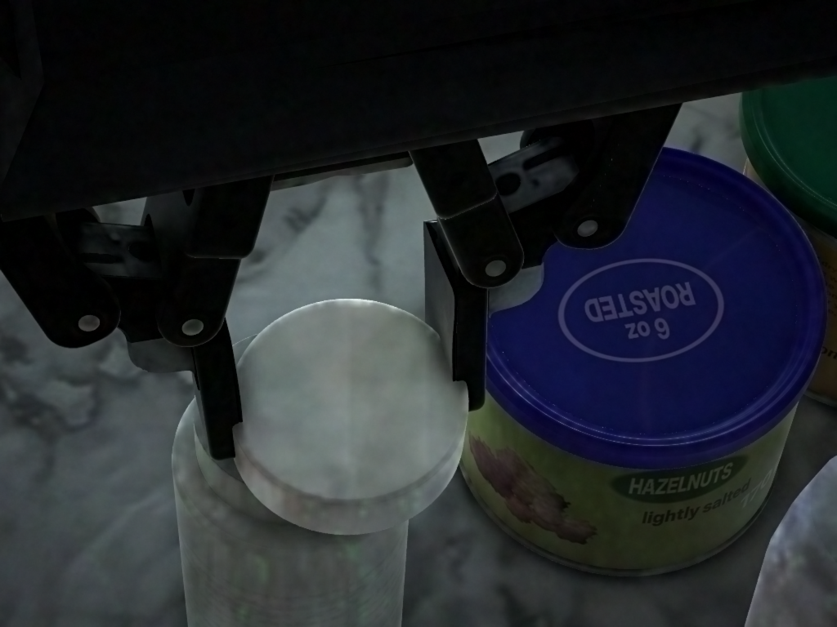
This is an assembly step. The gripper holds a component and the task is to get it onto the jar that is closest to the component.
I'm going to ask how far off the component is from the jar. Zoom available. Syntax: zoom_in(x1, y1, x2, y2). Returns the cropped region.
zoom_in(100, 137, 590, 627)
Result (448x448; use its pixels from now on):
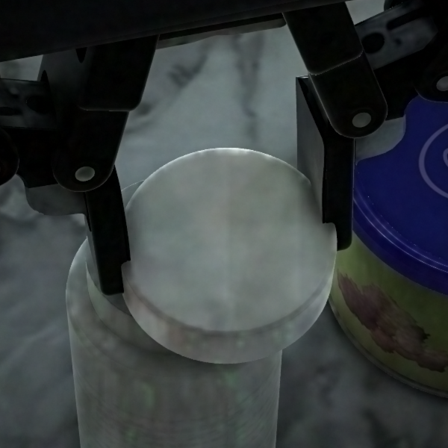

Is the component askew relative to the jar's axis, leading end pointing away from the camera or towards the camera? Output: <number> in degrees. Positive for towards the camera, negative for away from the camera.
-5

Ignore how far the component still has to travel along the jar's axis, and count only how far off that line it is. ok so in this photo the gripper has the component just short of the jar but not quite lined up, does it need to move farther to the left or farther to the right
farther to the left

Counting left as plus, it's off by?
-11.4 mm

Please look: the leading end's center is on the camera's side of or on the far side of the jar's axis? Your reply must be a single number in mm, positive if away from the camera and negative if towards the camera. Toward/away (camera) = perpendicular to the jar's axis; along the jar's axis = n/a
-9.6

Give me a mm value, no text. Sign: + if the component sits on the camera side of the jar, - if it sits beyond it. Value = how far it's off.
9.6

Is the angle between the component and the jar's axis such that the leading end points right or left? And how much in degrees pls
left, 1 degree

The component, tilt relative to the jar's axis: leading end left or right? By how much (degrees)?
left, 1 degree
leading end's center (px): (226, 268)
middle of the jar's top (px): (175, 248)
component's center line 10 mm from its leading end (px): (227, 246)
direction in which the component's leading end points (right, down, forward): [-0.05, 0.51, 0.86]
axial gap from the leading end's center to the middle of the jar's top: 6.6 mm
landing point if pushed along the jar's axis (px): (225, 284)
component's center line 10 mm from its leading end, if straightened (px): (226, 243)
